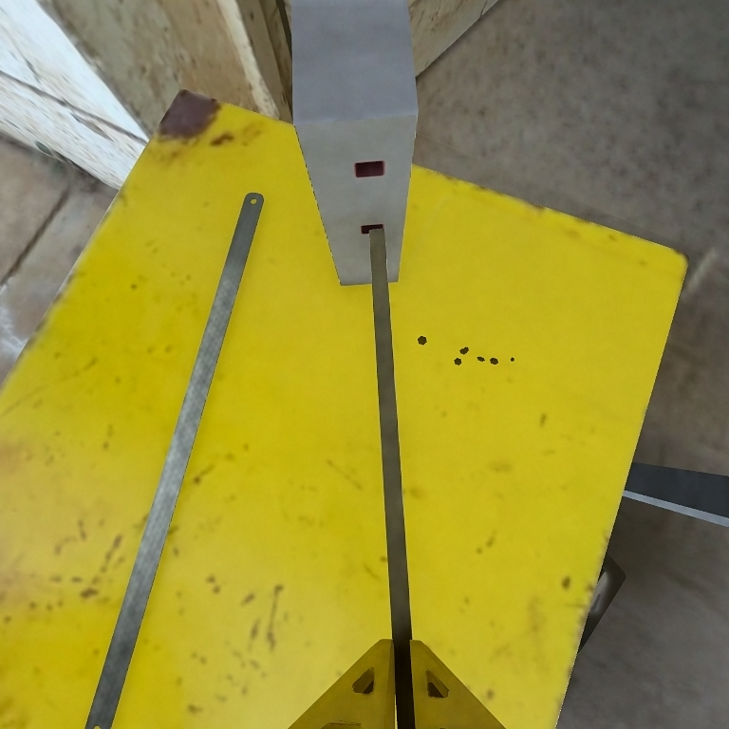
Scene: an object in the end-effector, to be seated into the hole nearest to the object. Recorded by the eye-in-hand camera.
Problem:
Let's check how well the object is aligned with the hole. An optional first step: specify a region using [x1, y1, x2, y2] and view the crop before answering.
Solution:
[310, 160, 440, 290]
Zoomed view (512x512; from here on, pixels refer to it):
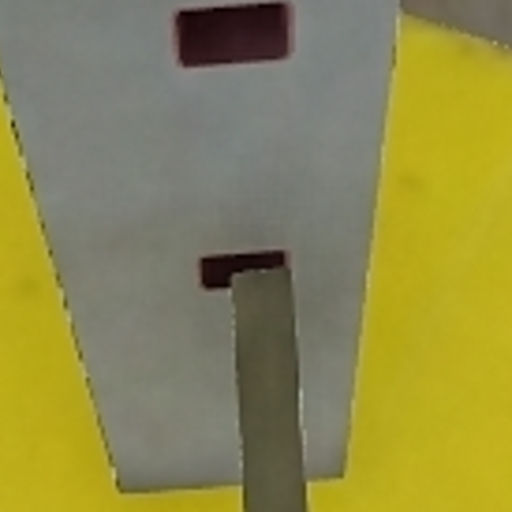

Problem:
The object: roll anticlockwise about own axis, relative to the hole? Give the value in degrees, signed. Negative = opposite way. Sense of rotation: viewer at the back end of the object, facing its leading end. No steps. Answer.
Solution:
5

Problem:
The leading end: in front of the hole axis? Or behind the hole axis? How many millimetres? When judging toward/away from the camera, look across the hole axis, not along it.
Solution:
9.7 mm in front

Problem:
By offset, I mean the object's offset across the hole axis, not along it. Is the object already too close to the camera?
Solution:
Yes

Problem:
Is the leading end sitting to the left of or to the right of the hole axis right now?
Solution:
Right
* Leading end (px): (261, 276)
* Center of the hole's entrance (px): (243, 270)
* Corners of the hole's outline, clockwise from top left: (199, 257), (286, 250), (286, 283), (202, 290)
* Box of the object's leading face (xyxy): [229, 263, 293, 289]
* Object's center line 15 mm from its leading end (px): (270, 413)
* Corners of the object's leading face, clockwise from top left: (229, 271), (291, 263), (293, 281), (233, 289)
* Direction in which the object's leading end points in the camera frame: [-0.05, -0.98, 0.20]
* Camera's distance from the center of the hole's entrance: 15.2 cm
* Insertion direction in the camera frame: [-0.05, -0.98, 0.18]
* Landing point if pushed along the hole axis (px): (257, 213)
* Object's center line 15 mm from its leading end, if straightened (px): (270, 414)
